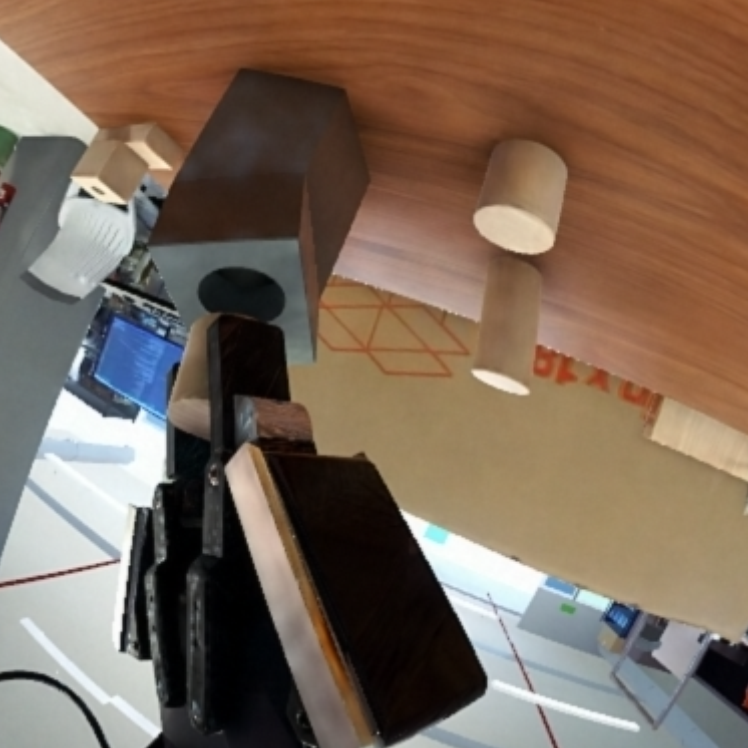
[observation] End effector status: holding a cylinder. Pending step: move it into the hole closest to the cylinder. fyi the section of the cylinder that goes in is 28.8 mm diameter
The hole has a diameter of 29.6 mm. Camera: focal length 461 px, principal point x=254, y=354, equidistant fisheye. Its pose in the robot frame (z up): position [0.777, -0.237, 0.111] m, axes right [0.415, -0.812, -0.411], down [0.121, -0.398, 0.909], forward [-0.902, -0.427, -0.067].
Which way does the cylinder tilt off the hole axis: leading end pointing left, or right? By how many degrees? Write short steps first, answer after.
Leading end at x=233, y=340
10 mm back along its center line: x=227, y=366
If it were straight, that would be at x=228, y=366
The difference has a component of 1.5 px left
At about 3.24 px/mm, that's 1.5 / 3.24 = 0.5 mm
Its back end leans asin(0.5 / 10) = 3° that way, so its leading end points right
=> 3° right
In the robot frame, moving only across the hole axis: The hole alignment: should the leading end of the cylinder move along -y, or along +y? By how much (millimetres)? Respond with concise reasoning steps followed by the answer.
Move right ≈ -0.2 mm, along [0.38, -0.89, -0.24]
Move farther from the camera ≈ -5.1 mm, along [-0.75, -0.45, 0.47]
y: -0.2 × -0.89 + -5.1 × -0.45 = 2.5 mm
=> 2.5 mm +y
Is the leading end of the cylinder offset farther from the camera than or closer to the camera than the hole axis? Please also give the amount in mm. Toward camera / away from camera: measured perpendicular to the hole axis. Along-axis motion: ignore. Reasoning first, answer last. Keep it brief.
Leading end at x=233, y=340, hole at x=241, y=298
Gap along the axis ≈ 13.5 mm
Pushed straight in, it lands at x=239, y=307
Its miss has a component of 9.5 px farther from the camera
Scale that way ≈ 1.87 px/mm
Offset = 9.5 / 1.87 = 5.1 mm
=> 5.1 mm farther
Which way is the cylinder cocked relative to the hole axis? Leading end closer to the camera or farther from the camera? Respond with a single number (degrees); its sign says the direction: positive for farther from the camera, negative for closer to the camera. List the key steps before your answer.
If it were straight, the cylinder would be seen about 56° from end-on
It's seen about 55° from end-on
Its back end leans 56 - 55 = 1° closer to the camera, so its leading end points farther from the camera
=> 1
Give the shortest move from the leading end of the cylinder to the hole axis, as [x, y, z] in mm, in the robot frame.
[3.8, 2.4, -2.4]
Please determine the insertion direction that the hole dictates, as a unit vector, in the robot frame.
[-0.53, 0.00, -0.85]
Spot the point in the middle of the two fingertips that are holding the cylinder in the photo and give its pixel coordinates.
x=219, y=349
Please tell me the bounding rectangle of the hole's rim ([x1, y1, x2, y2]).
[197, 266, 285, 325]
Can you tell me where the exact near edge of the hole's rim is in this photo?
x=247, y=268
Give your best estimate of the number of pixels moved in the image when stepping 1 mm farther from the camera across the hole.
1.9
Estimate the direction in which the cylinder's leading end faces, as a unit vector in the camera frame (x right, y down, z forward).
[0.17, -0.82, 0.55]
